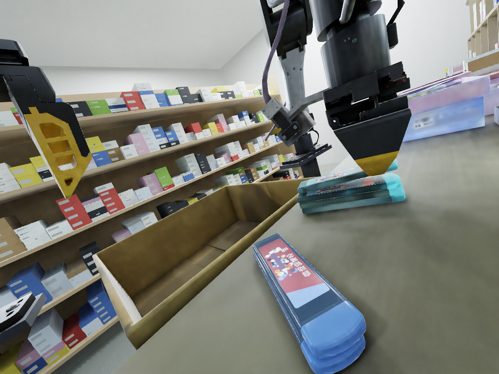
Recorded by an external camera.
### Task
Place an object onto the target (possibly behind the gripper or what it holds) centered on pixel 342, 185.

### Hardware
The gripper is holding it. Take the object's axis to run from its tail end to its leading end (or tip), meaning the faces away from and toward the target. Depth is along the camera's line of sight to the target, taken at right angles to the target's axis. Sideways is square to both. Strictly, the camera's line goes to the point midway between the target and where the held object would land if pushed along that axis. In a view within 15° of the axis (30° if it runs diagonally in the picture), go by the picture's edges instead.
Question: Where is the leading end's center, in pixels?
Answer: [343, 179]
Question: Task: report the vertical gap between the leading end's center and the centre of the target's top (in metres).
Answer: 0.0057 m
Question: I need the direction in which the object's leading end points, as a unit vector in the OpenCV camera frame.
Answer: [0.40, 0.90, 0.19]
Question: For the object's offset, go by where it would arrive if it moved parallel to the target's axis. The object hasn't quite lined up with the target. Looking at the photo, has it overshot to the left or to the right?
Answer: It has overshot to the right.
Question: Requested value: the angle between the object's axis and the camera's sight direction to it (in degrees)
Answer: 72°
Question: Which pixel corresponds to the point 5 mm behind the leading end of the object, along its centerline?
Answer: [342, 175]
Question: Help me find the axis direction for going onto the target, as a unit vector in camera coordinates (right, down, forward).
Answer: [0.33, 0.92, 0.22]
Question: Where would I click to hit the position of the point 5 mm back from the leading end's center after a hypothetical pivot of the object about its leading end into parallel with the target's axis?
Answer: [342, 175]
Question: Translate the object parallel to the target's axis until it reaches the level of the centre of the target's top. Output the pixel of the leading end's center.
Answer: [344, 183]
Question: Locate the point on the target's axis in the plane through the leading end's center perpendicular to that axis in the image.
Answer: [341, 181]
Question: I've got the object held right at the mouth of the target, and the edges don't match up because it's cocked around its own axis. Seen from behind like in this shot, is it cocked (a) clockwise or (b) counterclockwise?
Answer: a
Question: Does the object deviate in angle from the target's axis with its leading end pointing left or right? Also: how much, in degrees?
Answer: Right, 5°
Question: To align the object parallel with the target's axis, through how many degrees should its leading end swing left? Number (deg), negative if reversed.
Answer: 5
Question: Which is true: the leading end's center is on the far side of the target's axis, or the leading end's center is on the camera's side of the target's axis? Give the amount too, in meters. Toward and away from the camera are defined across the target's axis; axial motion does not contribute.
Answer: Can't tell exactly from this view: somewhere between 0.0030 m to the far side and 0.0180 m to the far side. A closer look or another angle would help.
